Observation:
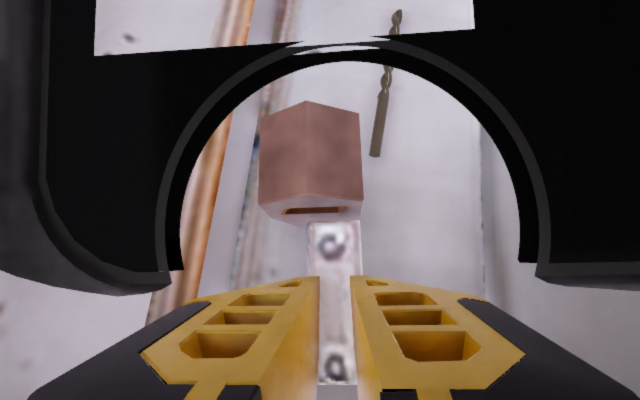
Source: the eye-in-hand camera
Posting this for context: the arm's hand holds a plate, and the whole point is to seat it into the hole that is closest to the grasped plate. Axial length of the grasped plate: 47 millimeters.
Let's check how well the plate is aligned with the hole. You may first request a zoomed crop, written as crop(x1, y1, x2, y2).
crop(140, 70, 470, 400)
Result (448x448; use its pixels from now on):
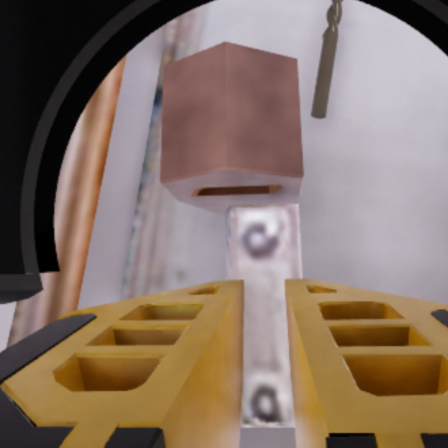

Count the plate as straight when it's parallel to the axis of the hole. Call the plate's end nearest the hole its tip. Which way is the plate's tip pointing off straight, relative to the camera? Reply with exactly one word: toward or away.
toward

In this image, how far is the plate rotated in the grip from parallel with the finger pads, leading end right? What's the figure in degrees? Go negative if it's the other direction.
0

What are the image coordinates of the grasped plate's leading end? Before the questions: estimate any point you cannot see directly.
(260, 204)

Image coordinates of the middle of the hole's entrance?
(235, 190)

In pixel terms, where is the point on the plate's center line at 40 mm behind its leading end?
(267, 396)

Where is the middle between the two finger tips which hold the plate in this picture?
(263, 302)

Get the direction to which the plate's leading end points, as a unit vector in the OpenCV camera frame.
[-0.03, -0.99, 0.16]

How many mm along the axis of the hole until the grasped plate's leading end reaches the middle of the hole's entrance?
3.1 mm

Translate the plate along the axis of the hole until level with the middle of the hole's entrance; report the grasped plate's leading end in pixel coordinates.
(260, 190)

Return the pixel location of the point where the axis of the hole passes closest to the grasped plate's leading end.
(235, 204)

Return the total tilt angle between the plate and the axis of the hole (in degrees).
6 deg
